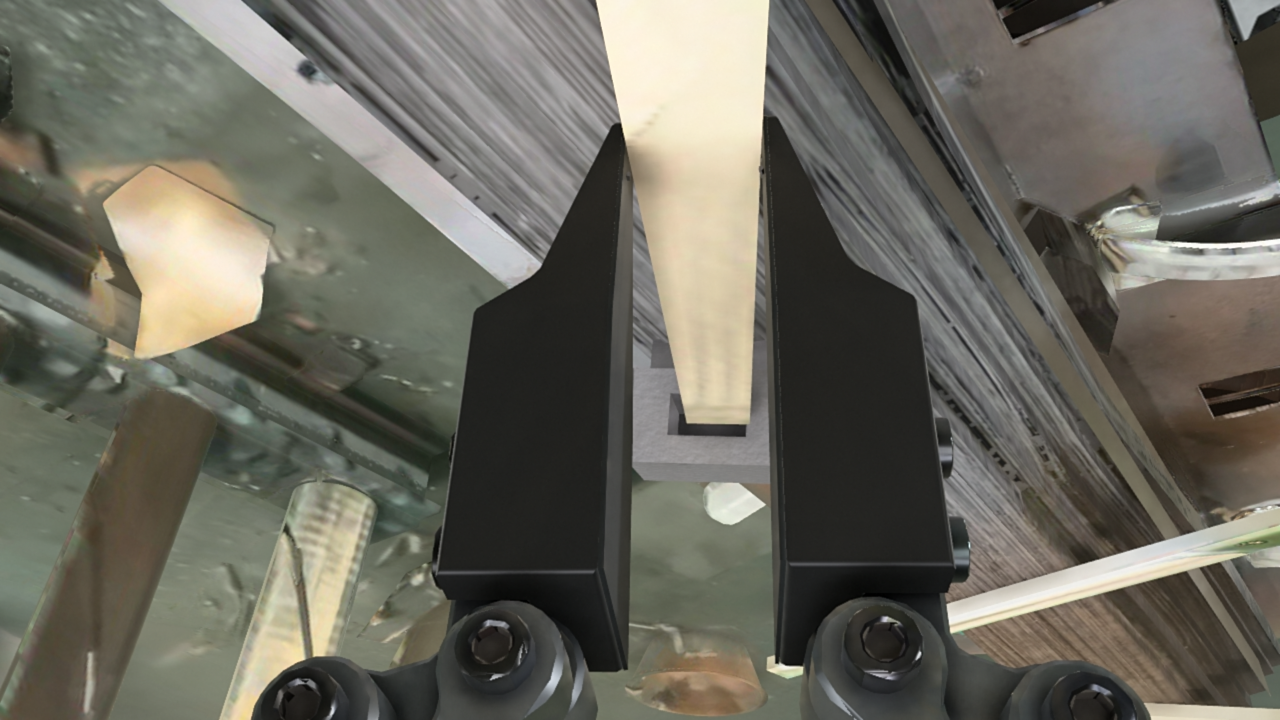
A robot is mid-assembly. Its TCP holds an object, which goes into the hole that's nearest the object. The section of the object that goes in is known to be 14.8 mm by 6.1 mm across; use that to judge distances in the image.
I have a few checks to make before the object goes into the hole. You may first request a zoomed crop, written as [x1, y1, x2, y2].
[580, 320, 780, 520]
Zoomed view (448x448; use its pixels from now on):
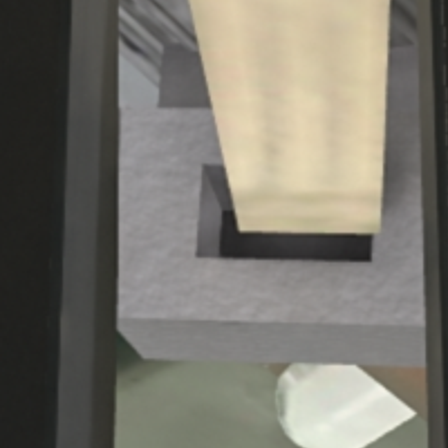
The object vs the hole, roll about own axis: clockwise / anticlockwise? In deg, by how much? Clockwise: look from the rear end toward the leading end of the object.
1 degree anticlockwise
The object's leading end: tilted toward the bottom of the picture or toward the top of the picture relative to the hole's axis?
Down
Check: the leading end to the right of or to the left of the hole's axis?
Right
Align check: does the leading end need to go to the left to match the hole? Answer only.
Yes
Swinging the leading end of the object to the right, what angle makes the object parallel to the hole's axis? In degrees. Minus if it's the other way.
+1
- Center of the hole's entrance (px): (286, 212)
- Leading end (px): (311, 204)
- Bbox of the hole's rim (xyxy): [195, 164, 376, 262]
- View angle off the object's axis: 13 degrees
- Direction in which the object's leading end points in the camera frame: [0.08, 0.27, 0.96]
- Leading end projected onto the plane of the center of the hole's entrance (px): (312, 209)
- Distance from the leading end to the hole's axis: 2.7 mm
